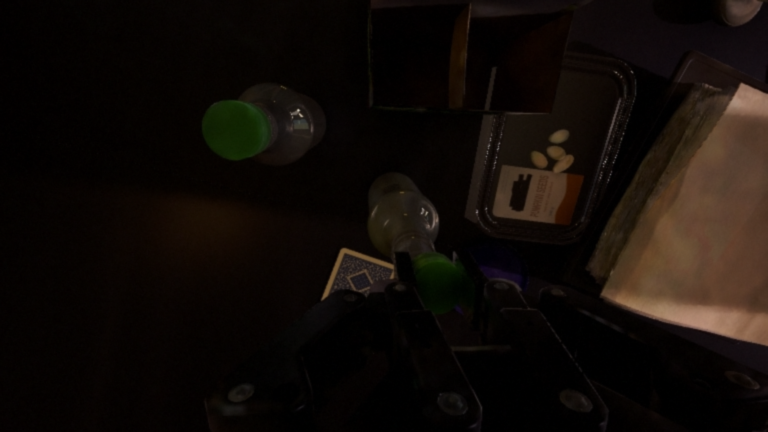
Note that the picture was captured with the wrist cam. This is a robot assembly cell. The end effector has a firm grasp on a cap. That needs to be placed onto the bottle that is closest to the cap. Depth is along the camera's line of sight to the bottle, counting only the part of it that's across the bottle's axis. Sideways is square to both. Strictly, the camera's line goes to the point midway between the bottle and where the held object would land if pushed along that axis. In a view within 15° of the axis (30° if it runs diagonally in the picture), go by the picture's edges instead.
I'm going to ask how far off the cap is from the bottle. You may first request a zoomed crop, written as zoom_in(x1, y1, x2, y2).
zoom_in(360, 240, 460, 340)
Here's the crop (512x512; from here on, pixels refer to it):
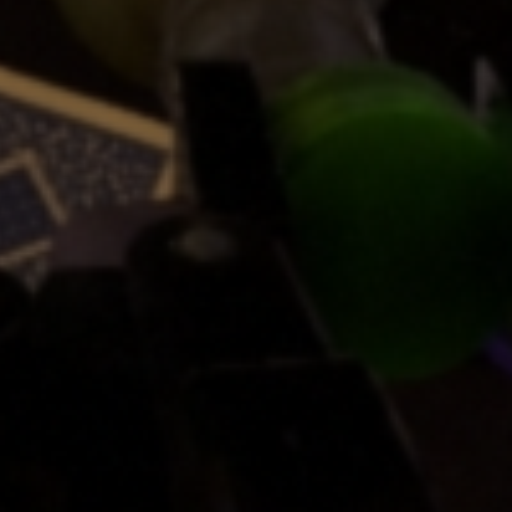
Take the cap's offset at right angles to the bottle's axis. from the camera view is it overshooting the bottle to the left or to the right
to the right
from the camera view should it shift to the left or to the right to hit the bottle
to the left
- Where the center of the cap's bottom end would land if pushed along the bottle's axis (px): (352, 162)
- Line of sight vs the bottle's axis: 27°
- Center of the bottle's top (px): (298, 142)
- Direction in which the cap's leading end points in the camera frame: [-0.03, -0.15, 0.99]
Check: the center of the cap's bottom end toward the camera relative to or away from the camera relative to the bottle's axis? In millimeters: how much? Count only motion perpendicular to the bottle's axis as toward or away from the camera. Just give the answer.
Away, 4.2 mm
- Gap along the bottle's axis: 4.7 mm
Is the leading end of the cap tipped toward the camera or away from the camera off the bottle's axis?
Away
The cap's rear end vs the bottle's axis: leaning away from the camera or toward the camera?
Toward
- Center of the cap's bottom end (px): (361, 184)
